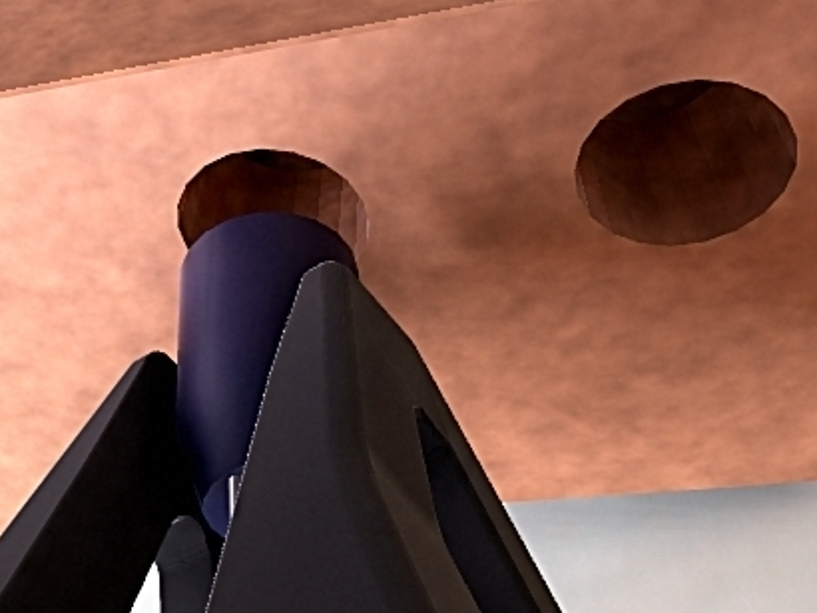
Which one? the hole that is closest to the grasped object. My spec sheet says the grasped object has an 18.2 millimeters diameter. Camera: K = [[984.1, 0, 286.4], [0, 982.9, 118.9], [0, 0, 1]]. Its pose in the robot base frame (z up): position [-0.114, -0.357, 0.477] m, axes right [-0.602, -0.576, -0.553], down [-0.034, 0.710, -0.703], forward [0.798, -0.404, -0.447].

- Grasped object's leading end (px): x=268, y=279
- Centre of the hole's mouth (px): x=272, y=225
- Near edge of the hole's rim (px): x=283, y=150
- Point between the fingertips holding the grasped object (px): x=271, y=347
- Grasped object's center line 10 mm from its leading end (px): x=273, y=354
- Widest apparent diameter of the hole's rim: 192 px
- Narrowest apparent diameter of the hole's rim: 142 px
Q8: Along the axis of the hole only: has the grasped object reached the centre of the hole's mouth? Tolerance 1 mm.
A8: No
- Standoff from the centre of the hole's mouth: 4.8 mm
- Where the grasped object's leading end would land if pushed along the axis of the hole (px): x=273, y=247
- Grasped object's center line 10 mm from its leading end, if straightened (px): x=257, y=354
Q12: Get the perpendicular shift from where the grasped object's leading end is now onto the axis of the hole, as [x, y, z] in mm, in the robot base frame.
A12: [-1.3, -1.0, 2.6]
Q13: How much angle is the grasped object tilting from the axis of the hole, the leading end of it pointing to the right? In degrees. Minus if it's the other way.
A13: -8
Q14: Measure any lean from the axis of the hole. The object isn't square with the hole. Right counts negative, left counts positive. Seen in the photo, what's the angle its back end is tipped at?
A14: -8°
